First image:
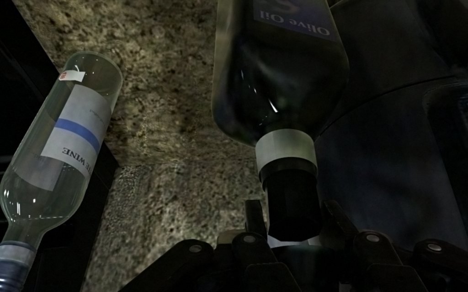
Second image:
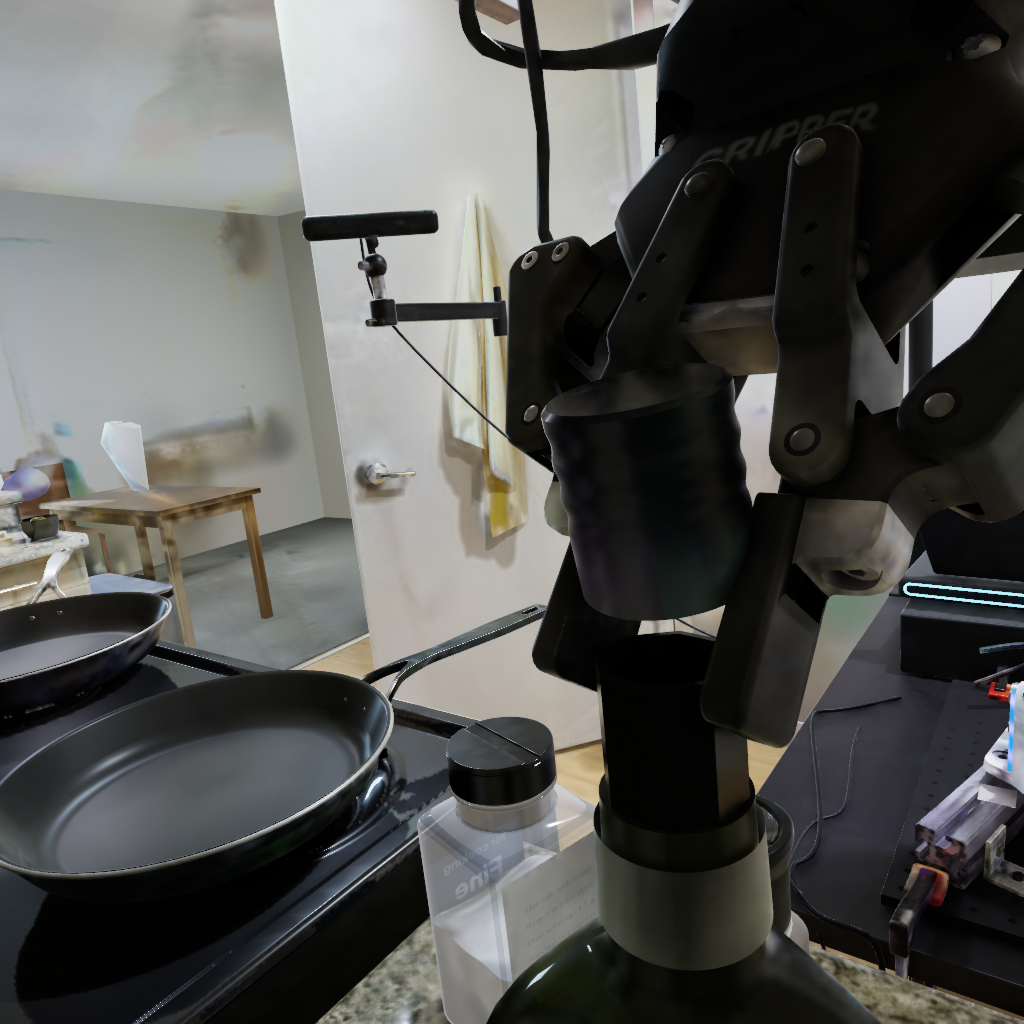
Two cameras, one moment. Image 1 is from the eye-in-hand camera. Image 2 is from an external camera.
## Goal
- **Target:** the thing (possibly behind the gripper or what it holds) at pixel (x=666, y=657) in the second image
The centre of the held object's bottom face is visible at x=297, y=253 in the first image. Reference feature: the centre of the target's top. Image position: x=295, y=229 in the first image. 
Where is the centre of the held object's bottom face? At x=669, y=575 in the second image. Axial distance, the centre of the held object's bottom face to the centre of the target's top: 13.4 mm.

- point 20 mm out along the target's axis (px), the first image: x=300, y=273
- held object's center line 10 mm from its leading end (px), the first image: x=299, y=278
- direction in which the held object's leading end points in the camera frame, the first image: [0.00, -0.87, 0.50]
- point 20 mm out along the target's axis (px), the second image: x=658, y=546
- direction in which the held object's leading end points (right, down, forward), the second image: [0.24, 0.92, 0.32]
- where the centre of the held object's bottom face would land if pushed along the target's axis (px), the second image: x=674, y=647
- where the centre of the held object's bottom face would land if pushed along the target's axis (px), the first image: x=293, y=225
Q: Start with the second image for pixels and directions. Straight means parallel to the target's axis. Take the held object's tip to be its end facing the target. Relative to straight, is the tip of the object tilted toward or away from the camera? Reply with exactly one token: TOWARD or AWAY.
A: AWAY
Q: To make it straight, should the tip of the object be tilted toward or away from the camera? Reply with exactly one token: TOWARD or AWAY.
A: TOWARD
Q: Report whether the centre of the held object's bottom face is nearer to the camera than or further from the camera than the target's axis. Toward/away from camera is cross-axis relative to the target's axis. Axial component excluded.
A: further
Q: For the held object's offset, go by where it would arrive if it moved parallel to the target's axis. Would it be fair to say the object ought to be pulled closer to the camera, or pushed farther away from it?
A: pulled
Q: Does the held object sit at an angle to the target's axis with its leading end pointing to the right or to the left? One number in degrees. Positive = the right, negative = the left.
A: 6
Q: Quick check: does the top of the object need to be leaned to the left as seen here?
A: No.
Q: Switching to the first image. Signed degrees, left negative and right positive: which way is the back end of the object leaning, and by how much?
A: -2°
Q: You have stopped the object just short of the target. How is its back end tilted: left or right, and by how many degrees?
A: Left, 2°
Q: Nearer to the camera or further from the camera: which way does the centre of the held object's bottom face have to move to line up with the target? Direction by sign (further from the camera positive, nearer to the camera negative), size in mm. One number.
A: 4.6
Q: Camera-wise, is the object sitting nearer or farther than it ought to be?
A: nearer
